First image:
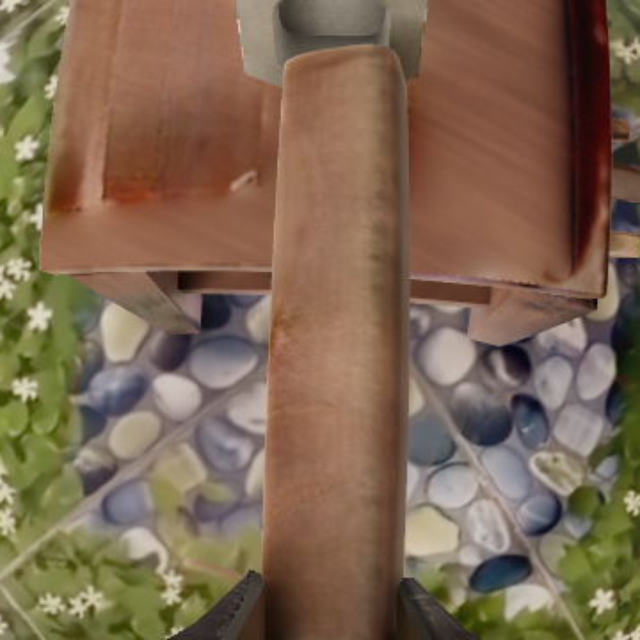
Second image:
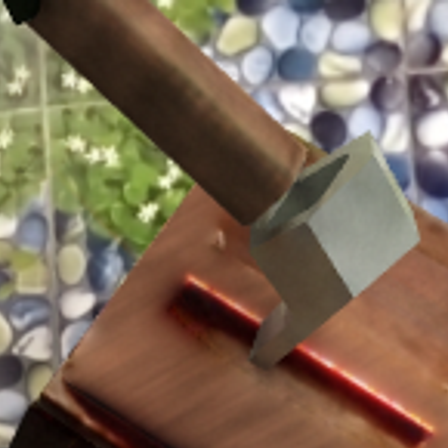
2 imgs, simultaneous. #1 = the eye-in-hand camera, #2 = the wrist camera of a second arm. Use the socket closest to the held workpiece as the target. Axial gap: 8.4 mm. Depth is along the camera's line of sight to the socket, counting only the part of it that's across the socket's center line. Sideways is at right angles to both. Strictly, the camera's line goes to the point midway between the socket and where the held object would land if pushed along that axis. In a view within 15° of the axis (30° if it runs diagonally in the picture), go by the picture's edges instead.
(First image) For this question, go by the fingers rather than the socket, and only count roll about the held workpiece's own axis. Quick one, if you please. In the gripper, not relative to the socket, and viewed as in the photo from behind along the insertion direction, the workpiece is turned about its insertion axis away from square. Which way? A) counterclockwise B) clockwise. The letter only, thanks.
A
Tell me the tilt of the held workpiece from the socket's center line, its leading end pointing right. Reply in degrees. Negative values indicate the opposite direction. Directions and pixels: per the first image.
1
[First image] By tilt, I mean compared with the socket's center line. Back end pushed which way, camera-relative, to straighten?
Toward the camera.
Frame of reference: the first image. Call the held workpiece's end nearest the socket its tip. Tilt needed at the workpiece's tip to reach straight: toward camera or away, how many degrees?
Away, 13°
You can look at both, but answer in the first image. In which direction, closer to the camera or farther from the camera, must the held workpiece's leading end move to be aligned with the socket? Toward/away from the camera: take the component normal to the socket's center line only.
Closer
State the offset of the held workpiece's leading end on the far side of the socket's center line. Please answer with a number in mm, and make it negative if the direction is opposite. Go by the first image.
6
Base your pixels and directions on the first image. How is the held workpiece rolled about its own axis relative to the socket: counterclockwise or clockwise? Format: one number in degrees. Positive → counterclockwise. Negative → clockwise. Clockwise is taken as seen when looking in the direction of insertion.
15
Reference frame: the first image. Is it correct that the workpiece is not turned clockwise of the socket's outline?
Yes
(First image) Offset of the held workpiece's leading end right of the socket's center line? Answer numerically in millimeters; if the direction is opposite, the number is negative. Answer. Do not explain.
4
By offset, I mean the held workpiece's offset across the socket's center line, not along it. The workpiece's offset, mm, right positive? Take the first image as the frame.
4 mm
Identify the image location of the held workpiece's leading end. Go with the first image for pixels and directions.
[347, 70]
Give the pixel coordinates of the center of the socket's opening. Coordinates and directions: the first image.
[331, 35]
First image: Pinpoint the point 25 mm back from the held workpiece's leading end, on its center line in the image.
[345, 143]
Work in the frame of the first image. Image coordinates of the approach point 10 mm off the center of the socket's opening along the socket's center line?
[330, 56]
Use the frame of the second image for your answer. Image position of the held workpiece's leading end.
[278, 193]
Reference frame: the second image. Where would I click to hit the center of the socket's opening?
[305, 193]
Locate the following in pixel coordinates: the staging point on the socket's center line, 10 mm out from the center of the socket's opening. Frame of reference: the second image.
[294, 175]
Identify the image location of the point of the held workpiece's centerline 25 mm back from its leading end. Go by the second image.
[239, 156]
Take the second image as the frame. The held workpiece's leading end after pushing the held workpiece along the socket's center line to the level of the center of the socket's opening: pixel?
[287, 208]
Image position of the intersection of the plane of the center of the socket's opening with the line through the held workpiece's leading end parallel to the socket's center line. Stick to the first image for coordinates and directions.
[347, 52]
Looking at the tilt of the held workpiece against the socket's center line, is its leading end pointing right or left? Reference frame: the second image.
Right
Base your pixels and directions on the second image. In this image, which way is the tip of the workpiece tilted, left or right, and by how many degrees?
Right, 10 degrees
